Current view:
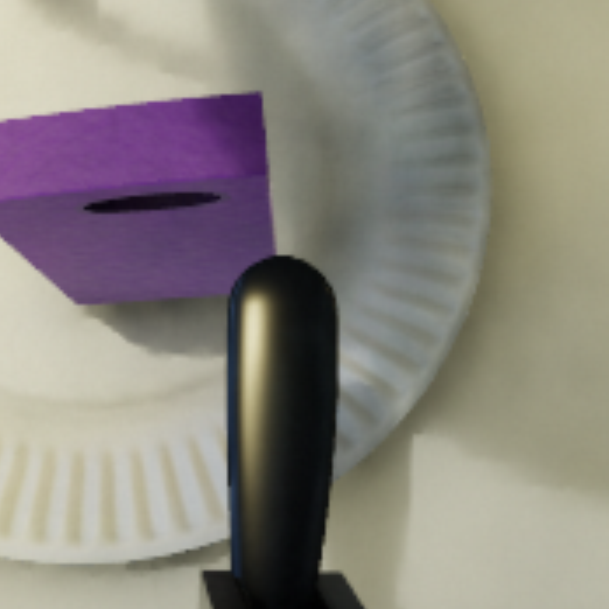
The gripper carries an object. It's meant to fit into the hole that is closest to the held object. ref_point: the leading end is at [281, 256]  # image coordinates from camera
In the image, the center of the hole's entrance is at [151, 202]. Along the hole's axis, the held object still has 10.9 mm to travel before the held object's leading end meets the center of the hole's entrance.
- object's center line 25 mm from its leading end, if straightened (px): [290, 391]
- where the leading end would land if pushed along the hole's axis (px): [277, 200]

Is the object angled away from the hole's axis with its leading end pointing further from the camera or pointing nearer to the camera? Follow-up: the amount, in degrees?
1 degree nearer

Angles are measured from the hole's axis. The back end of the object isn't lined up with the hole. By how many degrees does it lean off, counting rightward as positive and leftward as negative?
-4°

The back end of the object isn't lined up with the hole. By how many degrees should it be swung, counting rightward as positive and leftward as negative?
+4°
